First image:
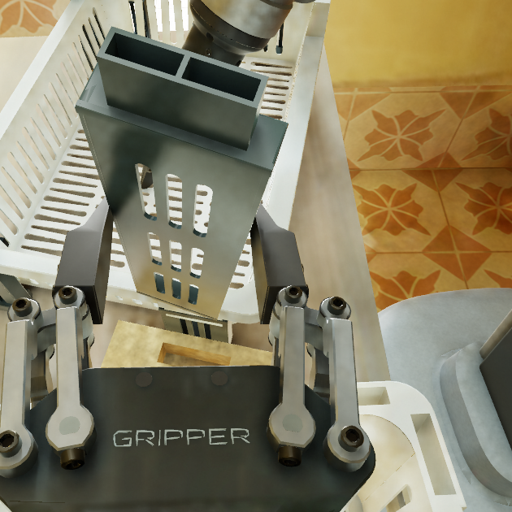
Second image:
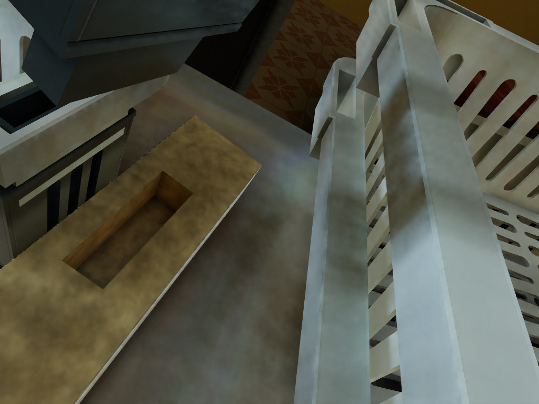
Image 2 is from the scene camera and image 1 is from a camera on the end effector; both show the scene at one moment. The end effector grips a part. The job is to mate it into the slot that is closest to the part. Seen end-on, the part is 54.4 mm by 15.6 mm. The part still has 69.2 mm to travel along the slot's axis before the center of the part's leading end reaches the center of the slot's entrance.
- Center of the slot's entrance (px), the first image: (193,359)
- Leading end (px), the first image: (180,301)
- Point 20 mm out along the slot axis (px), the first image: (192,349)
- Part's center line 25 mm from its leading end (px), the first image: (180,292)
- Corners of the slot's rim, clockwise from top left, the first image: (163,342), (231,356), (226,377), (156,361)
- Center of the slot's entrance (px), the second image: (136,221)
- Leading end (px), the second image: (114,70)
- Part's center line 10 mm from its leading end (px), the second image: (133,38)
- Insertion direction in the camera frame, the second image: [-0.44, 0.52, 0.74]
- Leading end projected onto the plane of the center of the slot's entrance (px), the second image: (96,215)
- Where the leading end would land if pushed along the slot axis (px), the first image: (188,342)

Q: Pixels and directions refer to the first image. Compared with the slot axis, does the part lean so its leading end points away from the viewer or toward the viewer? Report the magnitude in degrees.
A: 16° away

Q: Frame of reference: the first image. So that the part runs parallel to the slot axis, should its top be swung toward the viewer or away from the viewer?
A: Away

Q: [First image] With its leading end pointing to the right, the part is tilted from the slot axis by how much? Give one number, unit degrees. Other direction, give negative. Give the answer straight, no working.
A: -3

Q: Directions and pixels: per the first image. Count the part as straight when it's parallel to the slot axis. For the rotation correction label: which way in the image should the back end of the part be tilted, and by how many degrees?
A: Left, 3°

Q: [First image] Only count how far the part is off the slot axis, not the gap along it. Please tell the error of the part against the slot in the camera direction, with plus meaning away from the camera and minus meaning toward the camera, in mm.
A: +15 mm

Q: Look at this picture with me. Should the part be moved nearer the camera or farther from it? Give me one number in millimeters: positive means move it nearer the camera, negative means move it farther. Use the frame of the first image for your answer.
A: +15 mm

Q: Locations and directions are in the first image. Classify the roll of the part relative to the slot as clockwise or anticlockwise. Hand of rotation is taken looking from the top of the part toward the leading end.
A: Clockwise

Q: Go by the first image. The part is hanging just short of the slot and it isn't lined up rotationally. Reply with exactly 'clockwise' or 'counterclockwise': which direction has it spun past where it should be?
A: clockwise

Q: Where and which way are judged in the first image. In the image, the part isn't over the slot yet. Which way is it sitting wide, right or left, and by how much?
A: Left, 2 mm

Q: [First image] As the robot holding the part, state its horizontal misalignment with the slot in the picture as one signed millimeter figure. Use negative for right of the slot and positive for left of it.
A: +2 mm
